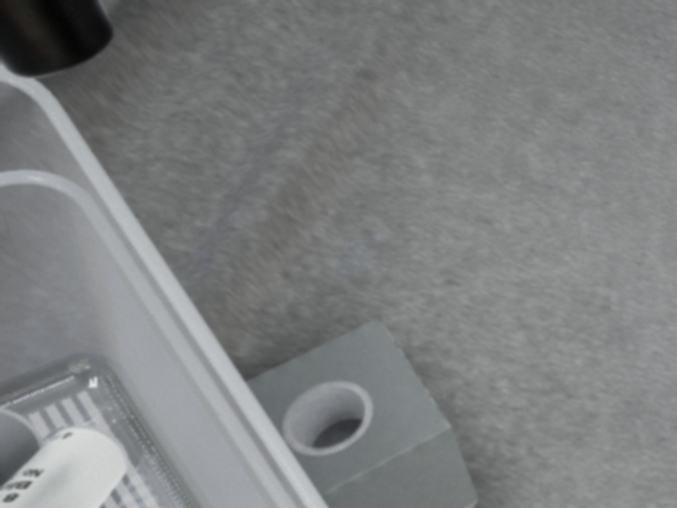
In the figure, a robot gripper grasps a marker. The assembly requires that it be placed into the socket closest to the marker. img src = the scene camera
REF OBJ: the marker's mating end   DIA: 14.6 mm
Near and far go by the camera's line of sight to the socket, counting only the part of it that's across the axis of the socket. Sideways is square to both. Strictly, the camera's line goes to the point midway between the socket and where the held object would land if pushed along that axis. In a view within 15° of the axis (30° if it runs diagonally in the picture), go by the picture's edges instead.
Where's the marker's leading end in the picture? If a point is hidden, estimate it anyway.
(67, 56)

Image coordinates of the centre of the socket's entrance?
(327, 417)

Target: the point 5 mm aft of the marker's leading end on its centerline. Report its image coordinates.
(37, 12)

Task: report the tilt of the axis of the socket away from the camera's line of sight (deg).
42°

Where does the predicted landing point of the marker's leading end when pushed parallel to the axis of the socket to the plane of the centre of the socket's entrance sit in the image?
(311, 433)

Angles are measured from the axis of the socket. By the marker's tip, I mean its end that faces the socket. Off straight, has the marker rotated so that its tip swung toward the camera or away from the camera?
Toward the camera

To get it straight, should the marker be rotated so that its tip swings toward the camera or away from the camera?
Away from the camera

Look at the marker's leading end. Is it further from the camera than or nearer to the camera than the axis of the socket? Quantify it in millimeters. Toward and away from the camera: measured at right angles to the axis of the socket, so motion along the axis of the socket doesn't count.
nearer, 1.7 mm

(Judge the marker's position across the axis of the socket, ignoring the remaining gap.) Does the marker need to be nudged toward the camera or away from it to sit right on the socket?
Away from it
